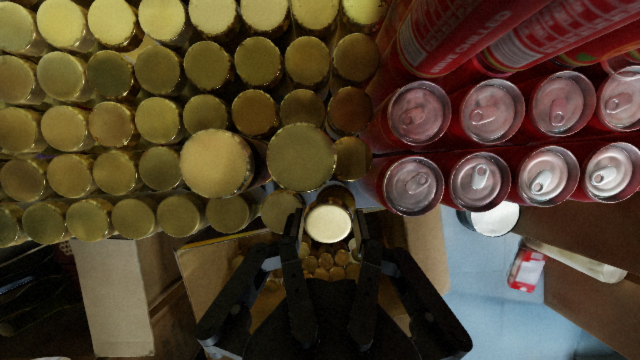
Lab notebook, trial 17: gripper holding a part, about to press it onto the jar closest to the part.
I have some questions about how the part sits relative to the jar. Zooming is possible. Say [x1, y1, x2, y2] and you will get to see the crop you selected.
[280, 170, 380, 270]
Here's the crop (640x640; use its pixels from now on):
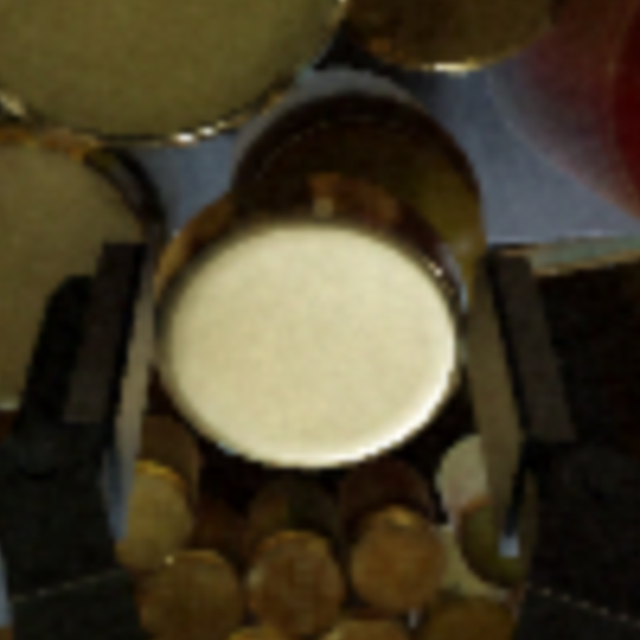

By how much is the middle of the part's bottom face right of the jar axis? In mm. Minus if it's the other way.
-11.7

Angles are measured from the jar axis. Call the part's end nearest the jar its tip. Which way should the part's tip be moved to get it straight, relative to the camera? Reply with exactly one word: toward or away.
away
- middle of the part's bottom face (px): [308, 308]
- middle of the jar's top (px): [364, 250]
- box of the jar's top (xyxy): [241, 128, 487, 369]
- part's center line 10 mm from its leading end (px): [309, 345]
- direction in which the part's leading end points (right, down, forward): [0.03, -0.39, 0.92]

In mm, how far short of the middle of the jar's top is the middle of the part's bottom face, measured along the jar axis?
Can't tell exactly at this size: about 2 to 24 mm. A closer look would help.
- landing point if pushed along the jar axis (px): [304, 281]
